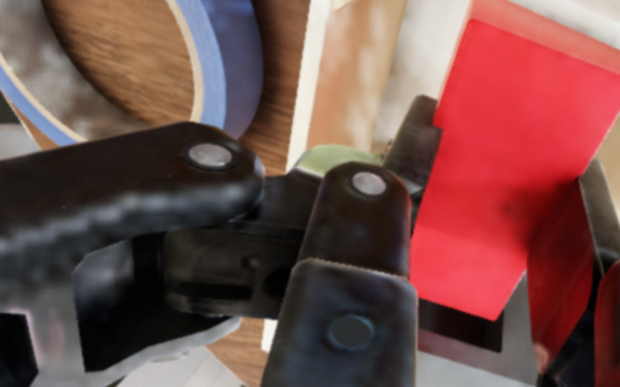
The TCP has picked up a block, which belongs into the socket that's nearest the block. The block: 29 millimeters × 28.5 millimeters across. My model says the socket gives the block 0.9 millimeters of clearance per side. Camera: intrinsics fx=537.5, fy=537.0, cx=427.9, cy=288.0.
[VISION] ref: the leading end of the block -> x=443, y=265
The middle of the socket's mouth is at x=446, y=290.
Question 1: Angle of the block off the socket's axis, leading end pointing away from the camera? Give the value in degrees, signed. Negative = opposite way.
0
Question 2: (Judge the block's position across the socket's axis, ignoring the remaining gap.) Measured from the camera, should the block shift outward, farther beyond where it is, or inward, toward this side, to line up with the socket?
Inward
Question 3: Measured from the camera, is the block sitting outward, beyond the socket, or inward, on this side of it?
Outward
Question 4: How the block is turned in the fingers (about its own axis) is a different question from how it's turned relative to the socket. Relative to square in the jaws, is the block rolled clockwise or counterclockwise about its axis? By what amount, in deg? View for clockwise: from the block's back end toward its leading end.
Counterclockwise, 1°
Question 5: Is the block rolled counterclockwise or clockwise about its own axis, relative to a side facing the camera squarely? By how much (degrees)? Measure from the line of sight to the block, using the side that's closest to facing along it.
Counterclockwise, 10°
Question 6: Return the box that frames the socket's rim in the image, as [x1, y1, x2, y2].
[374, 235, 506, 354]
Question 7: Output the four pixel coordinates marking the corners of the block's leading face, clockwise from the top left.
x=396, y=215, x=498, y=248, x=495, y=323, x=376, y=285
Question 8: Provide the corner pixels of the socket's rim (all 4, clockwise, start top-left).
x=398, y=235, x=506, y=270, x=501, y=354, x=374, y=314
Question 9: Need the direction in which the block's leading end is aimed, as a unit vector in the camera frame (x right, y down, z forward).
[-0.30, 0.68, 0.66]
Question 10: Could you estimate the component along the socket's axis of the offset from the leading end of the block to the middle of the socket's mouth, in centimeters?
0.38 cm
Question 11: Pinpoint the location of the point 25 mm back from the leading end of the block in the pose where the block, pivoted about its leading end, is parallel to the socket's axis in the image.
x=478, y=183
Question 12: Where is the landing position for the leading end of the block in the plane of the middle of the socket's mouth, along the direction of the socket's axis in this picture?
x=438, y=276
